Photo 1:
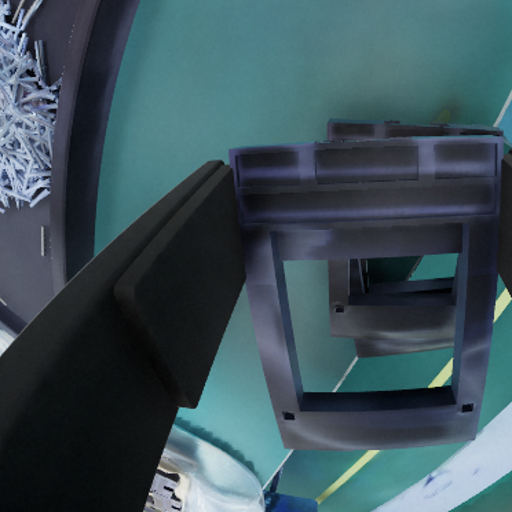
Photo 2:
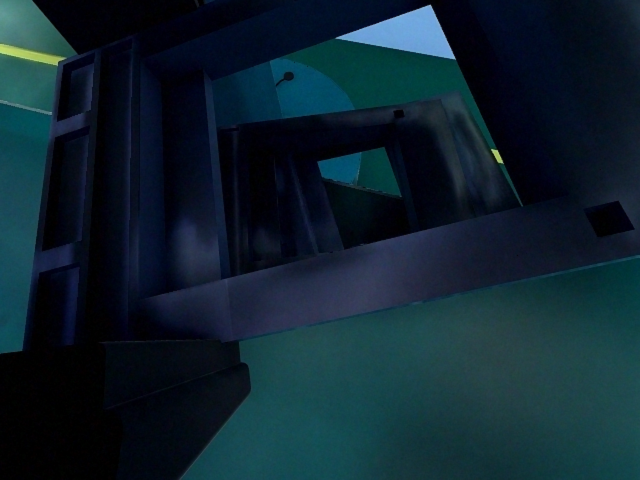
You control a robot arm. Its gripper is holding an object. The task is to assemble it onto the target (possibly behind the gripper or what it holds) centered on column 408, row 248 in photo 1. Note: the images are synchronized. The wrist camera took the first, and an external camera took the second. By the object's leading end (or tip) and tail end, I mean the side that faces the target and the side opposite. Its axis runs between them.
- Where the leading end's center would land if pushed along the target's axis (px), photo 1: (371, 239)
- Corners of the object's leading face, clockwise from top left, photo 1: (241, 146), (490, 135), (469, 421), (288, 430)
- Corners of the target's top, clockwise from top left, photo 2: (191, 129), (441, 98), (490, 258), (187, 295)
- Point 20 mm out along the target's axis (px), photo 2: (325, 145)
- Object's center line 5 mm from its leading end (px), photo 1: (374, 326)
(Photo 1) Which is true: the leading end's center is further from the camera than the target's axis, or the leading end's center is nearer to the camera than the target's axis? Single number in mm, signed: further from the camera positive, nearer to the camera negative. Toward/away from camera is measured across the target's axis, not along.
-5.0
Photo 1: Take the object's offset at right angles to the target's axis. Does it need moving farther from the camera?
Yes.
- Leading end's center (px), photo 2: (312, 144)
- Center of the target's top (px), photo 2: (326, 187)
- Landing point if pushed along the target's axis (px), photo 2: (321, 227)
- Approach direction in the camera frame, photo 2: [0.04, 0.30, 0.95]
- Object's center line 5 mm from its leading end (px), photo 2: (304, 123)
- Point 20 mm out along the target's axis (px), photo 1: (415, 284)
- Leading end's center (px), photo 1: (373, 315)
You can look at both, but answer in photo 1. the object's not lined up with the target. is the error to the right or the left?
to the left
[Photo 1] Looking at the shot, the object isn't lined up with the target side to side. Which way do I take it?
Right
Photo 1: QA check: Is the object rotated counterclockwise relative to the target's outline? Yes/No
Yes
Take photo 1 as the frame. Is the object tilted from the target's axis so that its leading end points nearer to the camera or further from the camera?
Further
